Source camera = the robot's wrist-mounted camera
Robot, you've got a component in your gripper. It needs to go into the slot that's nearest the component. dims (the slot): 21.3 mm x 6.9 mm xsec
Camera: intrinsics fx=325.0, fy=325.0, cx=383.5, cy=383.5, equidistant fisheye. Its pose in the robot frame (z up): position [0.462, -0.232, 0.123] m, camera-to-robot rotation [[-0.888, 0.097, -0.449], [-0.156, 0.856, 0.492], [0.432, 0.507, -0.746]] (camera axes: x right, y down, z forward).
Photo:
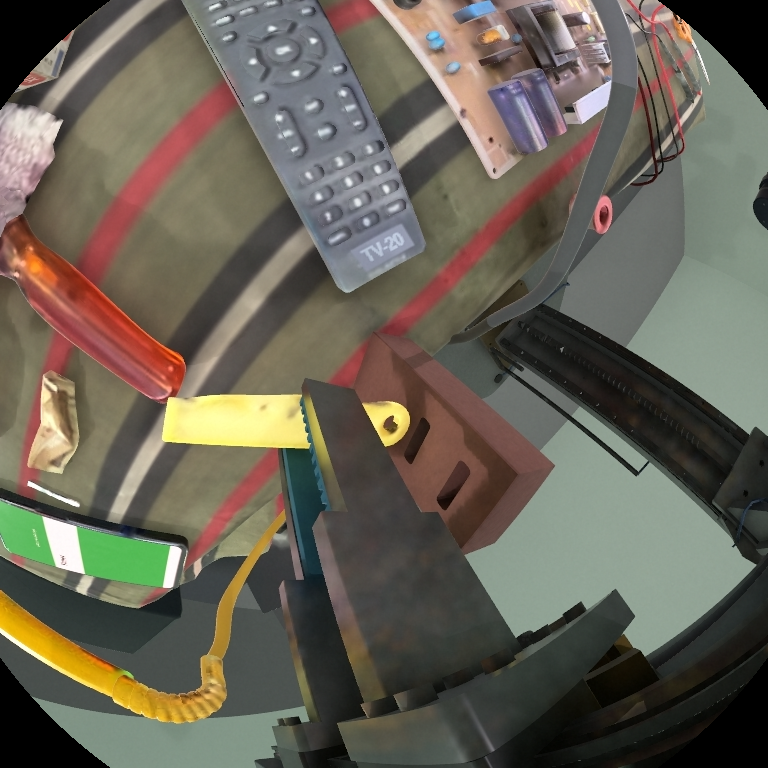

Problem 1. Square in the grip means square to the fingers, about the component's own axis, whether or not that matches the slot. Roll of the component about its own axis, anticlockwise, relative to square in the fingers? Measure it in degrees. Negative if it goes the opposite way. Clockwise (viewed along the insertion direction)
+13

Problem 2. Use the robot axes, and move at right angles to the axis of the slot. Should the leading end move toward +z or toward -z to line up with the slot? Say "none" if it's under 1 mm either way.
+z

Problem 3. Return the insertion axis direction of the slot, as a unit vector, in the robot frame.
[-0.98, 0.21, 0.00]

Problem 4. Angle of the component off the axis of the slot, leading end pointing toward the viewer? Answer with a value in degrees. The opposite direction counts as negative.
-5

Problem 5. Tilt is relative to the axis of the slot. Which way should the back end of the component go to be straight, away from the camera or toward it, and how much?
Away from the camera, 5 degrees.

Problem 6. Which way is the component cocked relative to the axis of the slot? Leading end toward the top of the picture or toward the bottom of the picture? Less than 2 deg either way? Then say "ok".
ok

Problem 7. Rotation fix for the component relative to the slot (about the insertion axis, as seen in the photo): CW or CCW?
CW

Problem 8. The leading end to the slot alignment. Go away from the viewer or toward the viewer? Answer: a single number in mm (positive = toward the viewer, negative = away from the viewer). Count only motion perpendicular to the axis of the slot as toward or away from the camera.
+0.2

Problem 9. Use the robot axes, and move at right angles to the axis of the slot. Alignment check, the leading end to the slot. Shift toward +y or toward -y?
+y

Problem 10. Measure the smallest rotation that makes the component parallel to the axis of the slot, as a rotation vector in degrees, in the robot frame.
[1, 4, 3]

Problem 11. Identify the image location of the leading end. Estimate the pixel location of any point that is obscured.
(406, 425)

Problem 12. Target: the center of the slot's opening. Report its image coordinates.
(416, 441)

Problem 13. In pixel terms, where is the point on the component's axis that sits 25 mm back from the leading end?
(354, 424)

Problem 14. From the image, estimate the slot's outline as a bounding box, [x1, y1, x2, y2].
[404, 417, 430, 463]

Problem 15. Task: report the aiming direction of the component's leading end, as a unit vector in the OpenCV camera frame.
[0.78, 0.08, 0.62]

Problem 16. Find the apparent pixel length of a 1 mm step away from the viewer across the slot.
1.5

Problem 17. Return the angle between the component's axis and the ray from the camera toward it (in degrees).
47 deg

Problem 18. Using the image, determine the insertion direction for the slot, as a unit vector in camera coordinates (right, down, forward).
[0.84, 0.09, 0.54]

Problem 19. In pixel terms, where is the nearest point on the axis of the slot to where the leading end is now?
(407, 441)

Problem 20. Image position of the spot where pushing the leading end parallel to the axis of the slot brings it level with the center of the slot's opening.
(416, 425)
